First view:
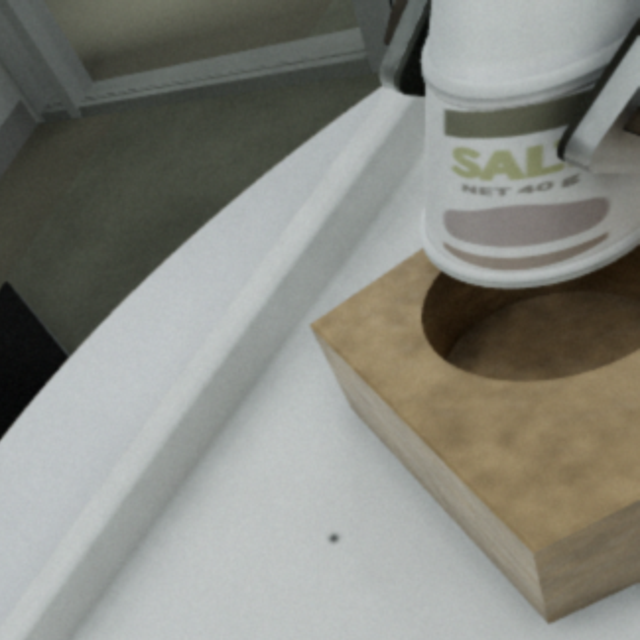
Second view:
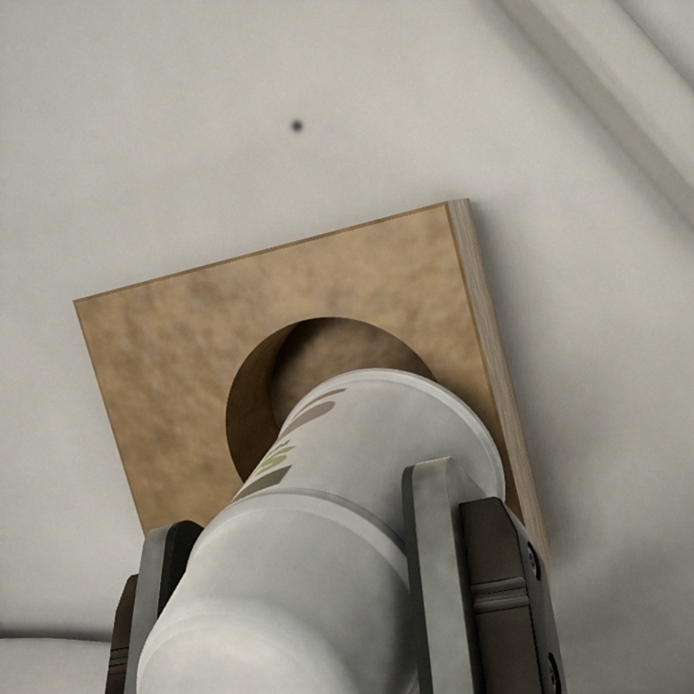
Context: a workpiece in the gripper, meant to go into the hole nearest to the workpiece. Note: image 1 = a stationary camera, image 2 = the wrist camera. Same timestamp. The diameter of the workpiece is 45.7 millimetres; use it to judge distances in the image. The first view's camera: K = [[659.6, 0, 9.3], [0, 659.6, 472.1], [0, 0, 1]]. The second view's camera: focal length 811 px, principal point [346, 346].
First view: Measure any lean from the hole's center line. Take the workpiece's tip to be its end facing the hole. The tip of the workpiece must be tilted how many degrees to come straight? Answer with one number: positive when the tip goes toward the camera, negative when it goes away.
+2.0°
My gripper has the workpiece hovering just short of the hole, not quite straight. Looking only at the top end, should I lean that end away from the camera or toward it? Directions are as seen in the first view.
Away from the camera.
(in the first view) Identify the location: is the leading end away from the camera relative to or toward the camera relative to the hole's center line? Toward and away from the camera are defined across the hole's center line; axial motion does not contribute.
away
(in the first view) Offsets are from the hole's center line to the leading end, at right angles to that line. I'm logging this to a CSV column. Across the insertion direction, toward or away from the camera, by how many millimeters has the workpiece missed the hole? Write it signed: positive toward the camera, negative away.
-14.6
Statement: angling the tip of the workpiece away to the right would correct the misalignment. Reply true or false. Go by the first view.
true
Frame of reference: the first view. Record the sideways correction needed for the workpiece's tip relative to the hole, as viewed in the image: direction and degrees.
Right, 4.6°
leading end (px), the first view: [535, 209]
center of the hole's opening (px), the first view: [543, 293]
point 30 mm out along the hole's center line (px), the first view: [532, 200]
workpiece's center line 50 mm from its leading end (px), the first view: [541, 7]
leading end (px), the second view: [386, 480]
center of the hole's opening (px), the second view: [335, 432]
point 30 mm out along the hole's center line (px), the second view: [292, 481]
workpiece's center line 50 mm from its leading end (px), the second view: [298, 624]
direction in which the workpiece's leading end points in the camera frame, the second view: [0.29, -0.25, 0.92]
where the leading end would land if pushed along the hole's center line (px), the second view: [398, 459]
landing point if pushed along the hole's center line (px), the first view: [539, 247]
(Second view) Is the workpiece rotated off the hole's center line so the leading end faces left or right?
right
